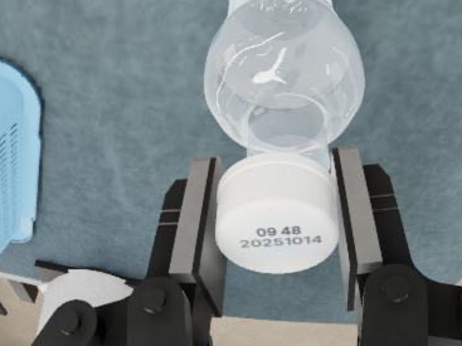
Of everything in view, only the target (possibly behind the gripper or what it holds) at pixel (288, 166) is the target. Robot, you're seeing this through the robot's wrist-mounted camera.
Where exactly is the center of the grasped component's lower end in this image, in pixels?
(277,195)
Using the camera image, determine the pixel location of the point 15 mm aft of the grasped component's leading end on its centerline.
(277,243)
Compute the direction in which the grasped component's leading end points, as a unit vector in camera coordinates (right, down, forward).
[0.00, -0.67, 0.74]
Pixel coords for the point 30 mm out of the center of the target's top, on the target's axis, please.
(292,252)
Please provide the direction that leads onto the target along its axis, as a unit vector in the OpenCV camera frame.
[-0.01, -0.69, 0.72]
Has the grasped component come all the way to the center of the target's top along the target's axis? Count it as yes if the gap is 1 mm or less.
No
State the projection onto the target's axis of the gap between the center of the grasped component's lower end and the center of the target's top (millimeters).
17.3 mm
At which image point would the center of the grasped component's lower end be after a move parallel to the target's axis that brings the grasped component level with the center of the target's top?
(276,149)
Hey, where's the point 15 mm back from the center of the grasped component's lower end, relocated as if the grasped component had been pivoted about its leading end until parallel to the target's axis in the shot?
(277,244)
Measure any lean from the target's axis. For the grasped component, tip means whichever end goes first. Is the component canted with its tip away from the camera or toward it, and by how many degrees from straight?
Tip away from the camera, 2°
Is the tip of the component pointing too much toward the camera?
No
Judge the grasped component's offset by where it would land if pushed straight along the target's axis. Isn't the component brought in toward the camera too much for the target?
Yes
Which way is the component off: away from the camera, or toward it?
toward
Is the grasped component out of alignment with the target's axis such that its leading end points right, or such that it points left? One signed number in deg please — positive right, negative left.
1
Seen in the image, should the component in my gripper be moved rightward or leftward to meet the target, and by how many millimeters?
Rightward, 3.4 mm
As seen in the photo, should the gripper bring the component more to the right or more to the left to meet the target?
It should bring it more to the right.
